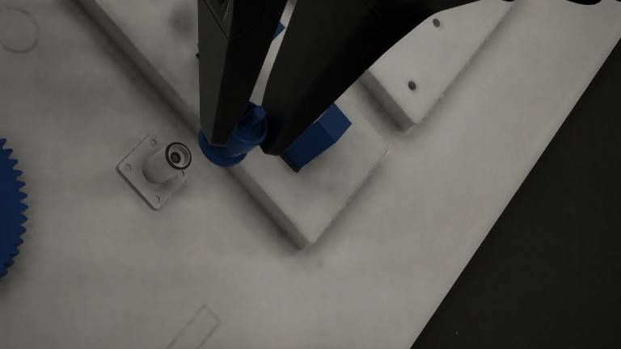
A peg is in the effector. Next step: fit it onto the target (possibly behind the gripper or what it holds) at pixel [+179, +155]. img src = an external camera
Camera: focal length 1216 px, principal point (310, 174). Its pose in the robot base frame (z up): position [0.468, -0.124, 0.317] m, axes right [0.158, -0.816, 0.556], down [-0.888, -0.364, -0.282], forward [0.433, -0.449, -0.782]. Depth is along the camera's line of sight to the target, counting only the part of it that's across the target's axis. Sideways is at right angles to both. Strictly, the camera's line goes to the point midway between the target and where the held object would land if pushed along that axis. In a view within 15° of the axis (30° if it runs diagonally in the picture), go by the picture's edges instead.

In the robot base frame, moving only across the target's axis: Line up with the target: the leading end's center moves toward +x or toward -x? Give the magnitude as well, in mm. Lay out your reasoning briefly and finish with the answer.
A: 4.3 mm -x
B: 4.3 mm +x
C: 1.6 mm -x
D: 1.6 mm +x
Move toward the bottom of the picture ≈ -3.2 mm, along [-0.64, -0.77, 0.00]
Move away from the viewer ≈ 2.9 mm, along [0.77, -0.64, 0.00]
x: -3.2 × -0.64 + 2.9 × 0.77 = 4.3 mm
=> B
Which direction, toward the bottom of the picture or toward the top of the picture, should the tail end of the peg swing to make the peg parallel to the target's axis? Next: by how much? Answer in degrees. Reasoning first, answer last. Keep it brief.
Leading end at (221, 143)
20 mm back along its center line: (256, 114)
If it were straight, that would be at (260, 119)
The difference has a component of 6.2 px toward the top of the picture
At about 3.9 px/mm, that's 6.2 / 3.9 = 1.6 mm
Its tail end leans asin(1.6 / 20) = 5° that way, so its leading end points toward the bottom of the picture
=> Down, 5°
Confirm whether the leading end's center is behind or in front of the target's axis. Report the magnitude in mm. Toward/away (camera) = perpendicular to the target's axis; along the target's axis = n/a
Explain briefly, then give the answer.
Leading end at (221, 143), target at (179, 155)
Gap along the axis ≈ 24.9 mm
Pushed straight on, it lands at (177, 169)
Its miss has a component of 8.6 px toward the viewer
Scale that way ≈ 2.92 px/mm
Offset = 8.6 / 2.92 = 2.9 mm
=> In front, 2.9 mm
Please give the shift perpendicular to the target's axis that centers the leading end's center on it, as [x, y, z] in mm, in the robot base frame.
[4.3, 0.6, 0.0]
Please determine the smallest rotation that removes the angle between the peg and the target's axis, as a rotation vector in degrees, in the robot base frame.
[4, -3, 0]
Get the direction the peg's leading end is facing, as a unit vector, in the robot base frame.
[-0.05, -0.06, -1.00]
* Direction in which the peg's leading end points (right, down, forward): [-0.51, 0.35, 0.79]
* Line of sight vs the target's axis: 34°
